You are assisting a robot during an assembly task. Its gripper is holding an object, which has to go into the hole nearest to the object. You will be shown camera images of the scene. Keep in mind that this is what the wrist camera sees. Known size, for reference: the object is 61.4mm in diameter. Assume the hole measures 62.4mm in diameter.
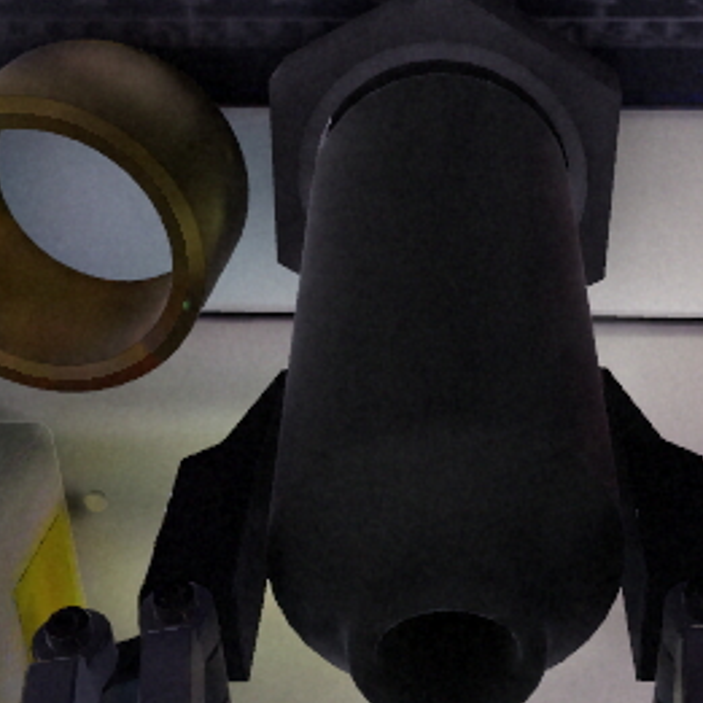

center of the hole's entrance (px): (441, 183)
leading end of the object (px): (440, 191)
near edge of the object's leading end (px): (464, 73)
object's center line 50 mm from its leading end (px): (442, 299)
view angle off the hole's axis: 23°
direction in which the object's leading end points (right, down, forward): [-0.01, -0.50, 0.87]
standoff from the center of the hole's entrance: 3.5 mm
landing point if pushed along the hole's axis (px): (441, 185)
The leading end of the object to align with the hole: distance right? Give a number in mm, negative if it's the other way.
-0.2
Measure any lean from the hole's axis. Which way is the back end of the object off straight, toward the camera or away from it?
Away from the camera, by 3°.
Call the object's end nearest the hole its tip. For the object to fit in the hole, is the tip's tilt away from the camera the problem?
No
